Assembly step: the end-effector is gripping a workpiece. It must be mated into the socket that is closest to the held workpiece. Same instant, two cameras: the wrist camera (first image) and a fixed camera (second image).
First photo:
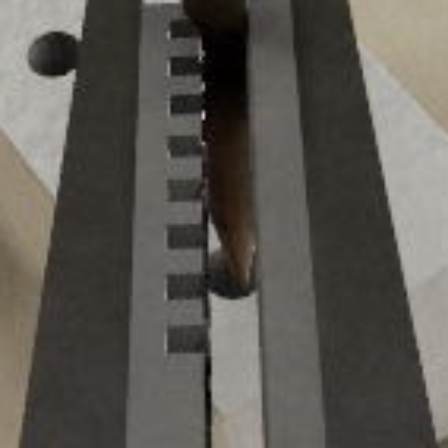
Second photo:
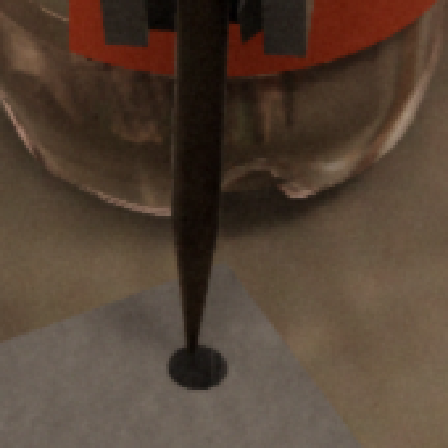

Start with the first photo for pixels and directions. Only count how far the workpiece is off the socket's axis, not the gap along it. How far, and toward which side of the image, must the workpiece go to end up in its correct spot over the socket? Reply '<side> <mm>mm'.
left 0.6mm
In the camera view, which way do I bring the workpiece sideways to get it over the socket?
To the left
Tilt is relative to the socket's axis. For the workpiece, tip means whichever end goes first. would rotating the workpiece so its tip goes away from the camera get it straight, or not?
no
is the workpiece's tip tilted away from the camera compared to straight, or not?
yes
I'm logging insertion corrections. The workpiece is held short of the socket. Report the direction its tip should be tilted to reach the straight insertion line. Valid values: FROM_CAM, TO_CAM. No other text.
TO_CAM
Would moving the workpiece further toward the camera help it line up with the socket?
No
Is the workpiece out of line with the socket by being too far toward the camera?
Yes
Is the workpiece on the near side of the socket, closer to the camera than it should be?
Yes
